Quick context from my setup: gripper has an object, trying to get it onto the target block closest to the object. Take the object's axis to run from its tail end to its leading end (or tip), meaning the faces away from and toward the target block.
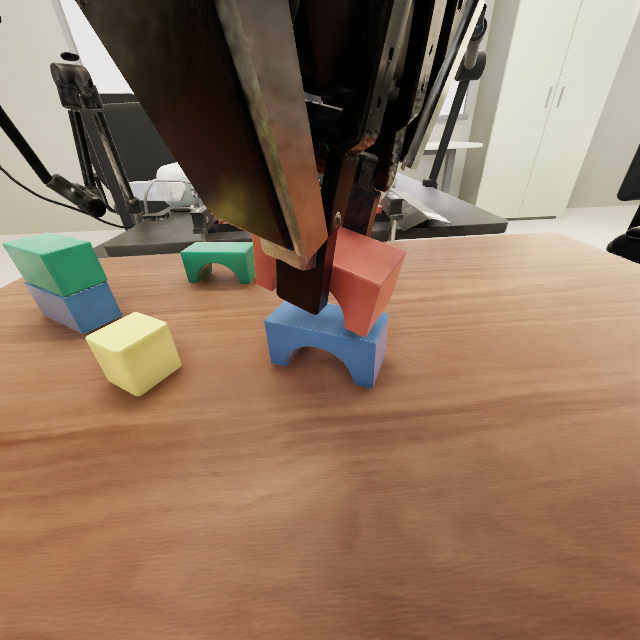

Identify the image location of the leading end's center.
[322, 293]
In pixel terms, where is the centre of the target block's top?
[326, 316]
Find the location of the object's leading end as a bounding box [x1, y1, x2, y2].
[254, 257, 389, 339]
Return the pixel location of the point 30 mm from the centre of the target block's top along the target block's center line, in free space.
[324, 262]
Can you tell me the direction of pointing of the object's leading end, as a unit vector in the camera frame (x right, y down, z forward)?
[-0.09, 0.70, 0.71]
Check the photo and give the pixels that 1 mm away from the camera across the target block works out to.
1.0
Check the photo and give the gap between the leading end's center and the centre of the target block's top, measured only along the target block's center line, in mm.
15.1 mm
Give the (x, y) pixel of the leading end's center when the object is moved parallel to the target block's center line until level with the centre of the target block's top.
[323, 319]
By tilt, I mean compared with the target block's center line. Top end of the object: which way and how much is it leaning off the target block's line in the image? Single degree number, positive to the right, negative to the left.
7.8°
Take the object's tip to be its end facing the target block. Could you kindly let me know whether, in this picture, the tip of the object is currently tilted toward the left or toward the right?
The tip is tilted toward the left.
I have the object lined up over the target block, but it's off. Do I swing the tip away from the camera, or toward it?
Toward the camera.
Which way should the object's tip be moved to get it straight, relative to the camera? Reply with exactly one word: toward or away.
toward
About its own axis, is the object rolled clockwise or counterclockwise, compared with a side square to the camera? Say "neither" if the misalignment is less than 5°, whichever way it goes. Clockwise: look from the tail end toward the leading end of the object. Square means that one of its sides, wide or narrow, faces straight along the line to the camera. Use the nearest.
clockwise
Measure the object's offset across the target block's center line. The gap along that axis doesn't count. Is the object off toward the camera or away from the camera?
toward the camera
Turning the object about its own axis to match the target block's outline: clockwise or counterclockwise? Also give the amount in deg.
counterclockwise, 7.6°
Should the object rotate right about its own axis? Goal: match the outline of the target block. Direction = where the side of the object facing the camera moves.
yes
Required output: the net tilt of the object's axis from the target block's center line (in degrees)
15.8°
